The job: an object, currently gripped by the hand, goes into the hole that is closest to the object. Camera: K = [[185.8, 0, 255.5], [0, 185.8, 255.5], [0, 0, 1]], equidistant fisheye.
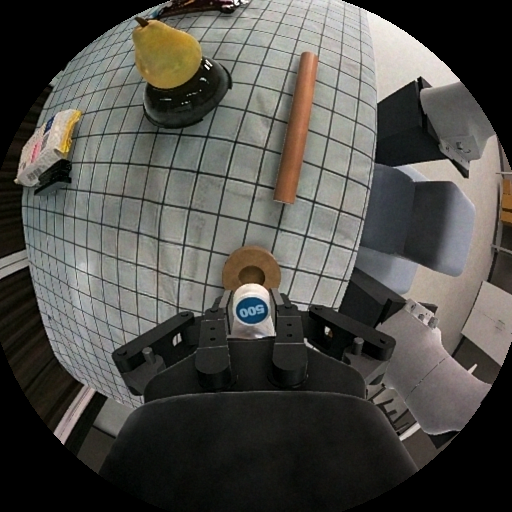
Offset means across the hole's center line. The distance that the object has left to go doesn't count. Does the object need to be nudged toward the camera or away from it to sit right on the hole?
Away from it
